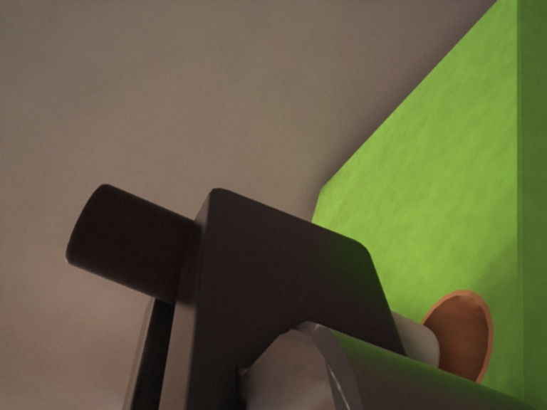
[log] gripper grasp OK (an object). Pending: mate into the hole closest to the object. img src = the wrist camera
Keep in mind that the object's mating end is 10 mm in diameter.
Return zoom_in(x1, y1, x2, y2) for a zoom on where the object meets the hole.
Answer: zoom_in(340, 230, 520, 410)
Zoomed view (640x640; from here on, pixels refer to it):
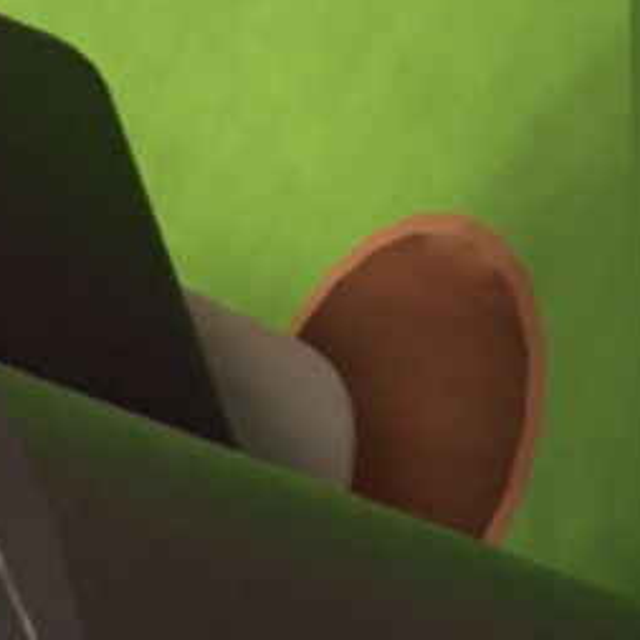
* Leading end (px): [271, 480]
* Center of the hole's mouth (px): [377, 428]
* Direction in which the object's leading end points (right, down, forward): [0.88, 0.44, 0.20]
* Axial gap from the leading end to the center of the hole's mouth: 2.9 mm
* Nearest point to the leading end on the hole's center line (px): [310, 399]
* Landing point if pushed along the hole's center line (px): [338, 509]
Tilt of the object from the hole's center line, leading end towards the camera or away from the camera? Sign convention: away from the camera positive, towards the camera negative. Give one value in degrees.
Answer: 2
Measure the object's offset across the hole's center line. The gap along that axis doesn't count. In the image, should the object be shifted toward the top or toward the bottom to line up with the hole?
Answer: Toward the top
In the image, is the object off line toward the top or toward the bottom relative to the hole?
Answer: Toward the bottom
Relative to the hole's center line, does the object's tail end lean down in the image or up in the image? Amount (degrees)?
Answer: Up, 1°
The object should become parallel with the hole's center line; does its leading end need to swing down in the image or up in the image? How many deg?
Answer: Up, 1°
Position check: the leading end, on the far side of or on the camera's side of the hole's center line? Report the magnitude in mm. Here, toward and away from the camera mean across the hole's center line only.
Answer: Far side, 0.6 mm
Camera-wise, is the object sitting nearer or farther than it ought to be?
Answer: farther
